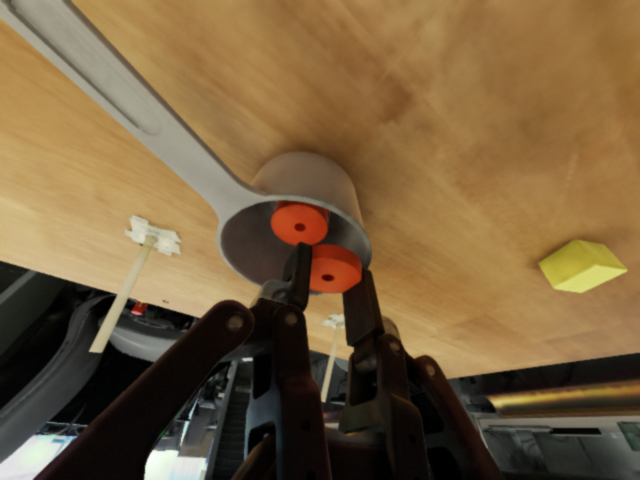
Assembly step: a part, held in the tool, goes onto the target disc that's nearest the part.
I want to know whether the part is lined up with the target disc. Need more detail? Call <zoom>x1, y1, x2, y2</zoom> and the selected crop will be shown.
<zoom>250, 150, 460, 360</zoom>
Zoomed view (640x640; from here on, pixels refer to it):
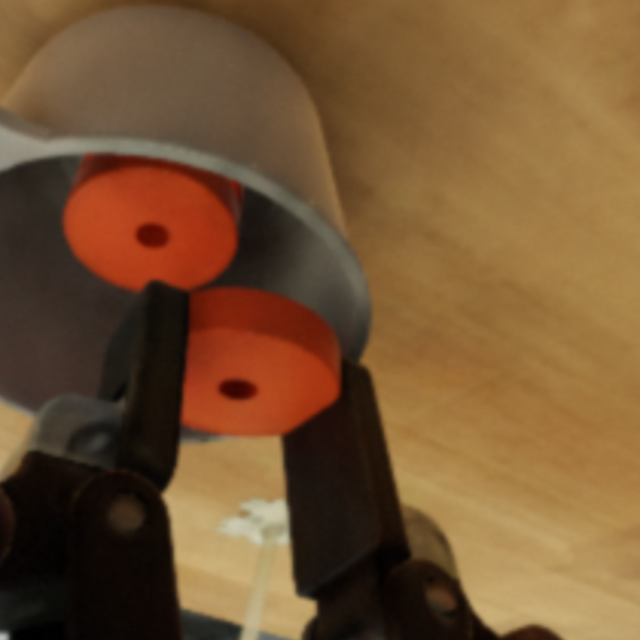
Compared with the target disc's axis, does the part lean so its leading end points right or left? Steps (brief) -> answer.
Leading end at (239, 345)
10 mm back along its center line: (235, 391)
If it were straight, that would be at (238, 389)
The difference has a component of 2.2 px left
At about 5.5 px/mm, that's 2.2 / 5.5 = 0.4 mm
Its rear end leans asin(0.4 / 10) = 2° that way, so its leading end points right
So: right
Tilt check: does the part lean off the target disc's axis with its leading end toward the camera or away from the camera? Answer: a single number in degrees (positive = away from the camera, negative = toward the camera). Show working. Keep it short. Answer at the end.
If it were straight, the part would be seen about 53° from end-on
It's seen about 56° from end-on
Its rear end leans 56 - 53 = 3° away from the camera, so its leading end points toward the camera
So: -3
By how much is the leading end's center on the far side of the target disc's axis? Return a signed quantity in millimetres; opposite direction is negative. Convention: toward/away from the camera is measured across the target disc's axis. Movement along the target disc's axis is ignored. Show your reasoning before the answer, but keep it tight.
Leading end at (239, 345), target disc at (150, 237)
Gap along the axis ≈ 24.9 mm
Pushed straight on, it lands at (243, 253)
Its miss has a component of 5.6 px away from the camera
Scale that way ≈ 3.3 px/mm
Offset = 5.6 / 3.3 = 1.7 mm
So: 1.7
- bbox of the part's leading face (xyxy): [142, 283, 338, 395]
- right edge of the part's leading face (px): (336, 358)
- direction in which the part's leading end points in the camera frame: [0.10, -0.76, 0.64]
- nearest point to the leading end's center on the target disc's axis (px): (134, 329)
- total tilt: 4°
